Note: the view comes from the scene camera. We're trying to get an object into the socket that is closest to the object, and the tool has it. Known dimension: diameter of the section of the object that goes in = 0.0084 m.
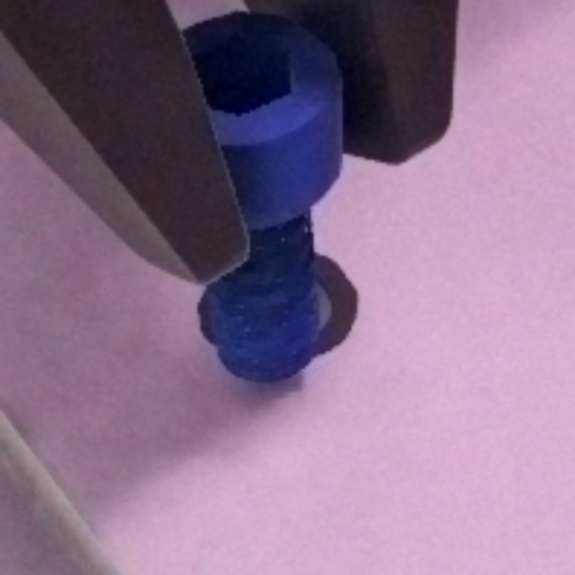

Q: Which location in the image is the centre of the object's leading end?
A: (268, 345)
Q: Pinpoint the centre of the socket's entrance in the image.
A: (277, 304)
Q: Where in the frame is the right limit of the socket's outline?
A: (332, 302)
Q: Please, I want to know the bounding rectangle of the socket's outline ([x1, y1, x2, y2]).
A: [223, 263, 331, 347]
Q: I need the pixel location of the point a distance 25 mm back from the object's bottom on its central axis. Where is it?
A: (249, 108)
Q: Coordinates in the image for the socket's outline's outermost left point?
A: (223, 307)
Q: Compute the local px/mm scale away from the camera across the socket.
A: 9.6
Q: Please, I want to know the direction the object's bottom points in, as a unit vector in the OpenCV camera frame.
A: [0.16, 0.58, 0.80]
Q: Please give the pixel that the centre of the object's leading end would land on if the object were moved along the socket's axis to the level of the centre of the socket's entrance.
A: (268, 353)
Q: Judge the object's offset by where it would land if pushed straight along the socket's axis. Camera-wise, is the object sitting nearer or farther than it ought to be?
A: nearer
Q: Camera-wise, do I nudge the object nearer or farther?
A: farther
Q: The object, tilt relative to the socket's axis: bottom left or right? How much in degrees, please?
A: Right, 1.6°
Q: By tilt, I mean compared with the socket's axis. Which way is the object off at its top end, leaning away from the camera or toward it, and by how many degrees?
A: Away from the camera, 2.7°
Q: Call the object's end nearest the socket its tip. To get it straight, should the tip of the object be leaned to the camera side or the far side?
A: Lean it 2.7° to the far side.
